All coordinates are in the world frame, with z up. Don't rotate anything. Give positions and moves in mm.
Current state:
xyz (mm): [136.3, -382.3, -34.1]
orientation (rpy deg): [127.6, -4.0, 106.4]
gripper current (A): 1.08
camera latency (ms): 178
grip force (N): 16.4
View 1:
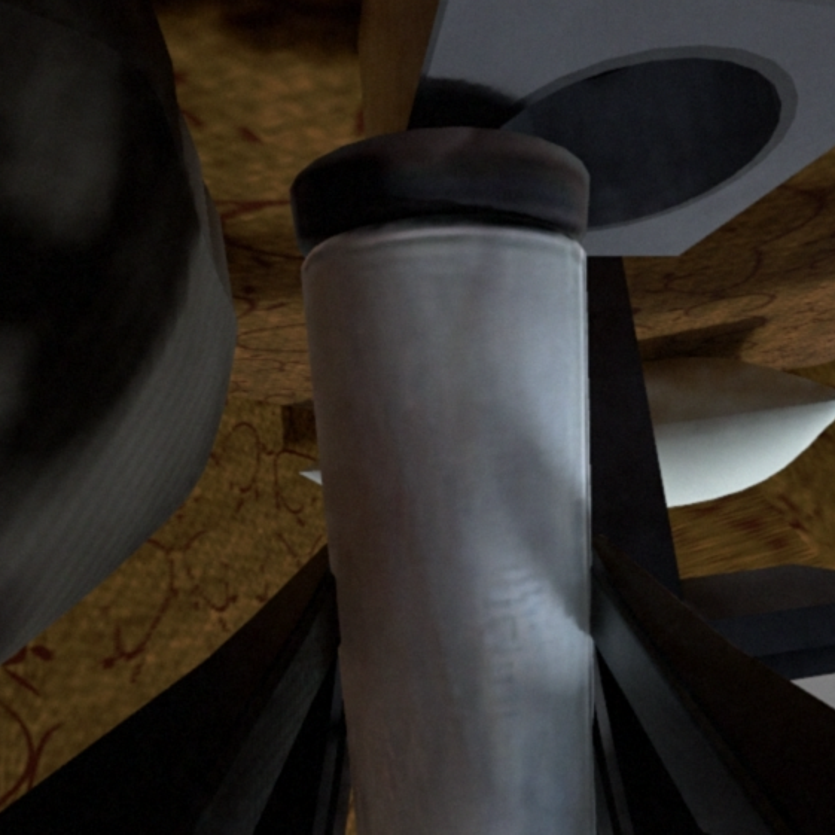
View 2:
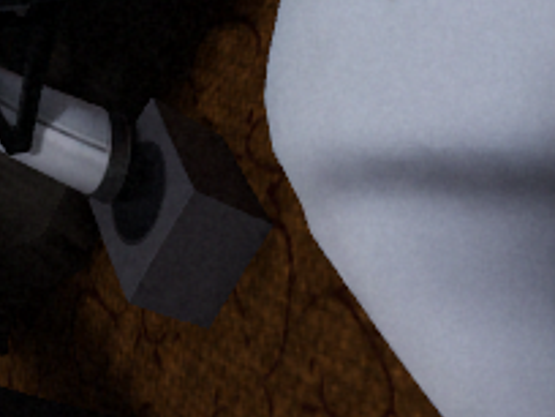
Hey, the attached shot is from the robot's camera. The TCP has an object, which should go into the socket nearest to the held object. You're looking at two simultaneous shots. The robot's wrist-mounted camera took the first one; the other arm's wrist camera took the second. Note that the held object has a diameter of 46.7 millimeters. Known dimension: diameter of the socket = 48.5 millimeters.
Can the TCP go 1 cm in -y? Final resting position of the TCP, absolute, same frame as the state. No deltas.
[136.3, -392.3, -34.1]

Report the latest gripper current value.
1.08 A

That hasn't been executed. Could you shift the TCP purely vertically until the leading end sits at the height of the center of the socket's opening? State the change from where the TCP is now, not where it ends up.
[0.0, 0.0, -5.1]
